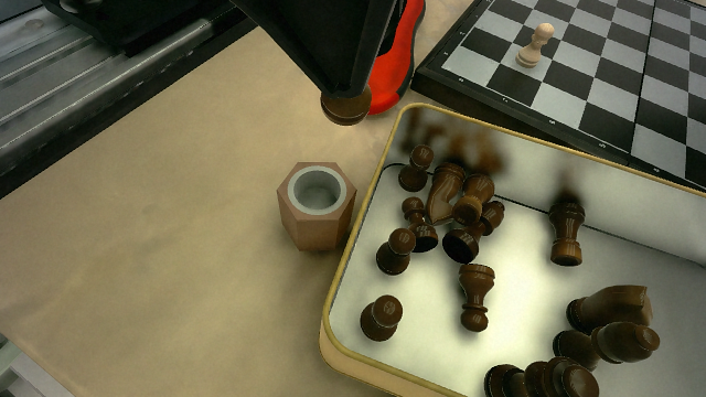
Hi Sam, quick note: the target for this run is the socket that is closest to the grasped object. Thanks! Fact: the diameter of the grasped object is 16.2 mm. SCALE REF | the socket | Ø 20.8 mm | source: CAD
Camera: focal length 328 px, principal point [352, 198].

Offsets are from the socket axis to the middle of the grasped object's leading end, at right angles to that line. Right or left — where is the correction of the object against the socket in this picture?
Left

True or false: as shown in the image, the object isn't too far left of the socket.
True

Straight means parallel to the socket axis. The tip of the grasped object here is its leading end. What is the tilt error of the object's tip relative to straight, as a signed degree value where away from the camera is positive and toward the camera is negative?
+12°

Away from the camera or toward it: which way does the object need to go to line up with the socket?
toward

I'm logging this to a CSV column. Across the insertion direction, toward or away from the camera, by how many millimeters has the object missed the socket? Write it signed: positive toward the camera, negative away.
-2.7
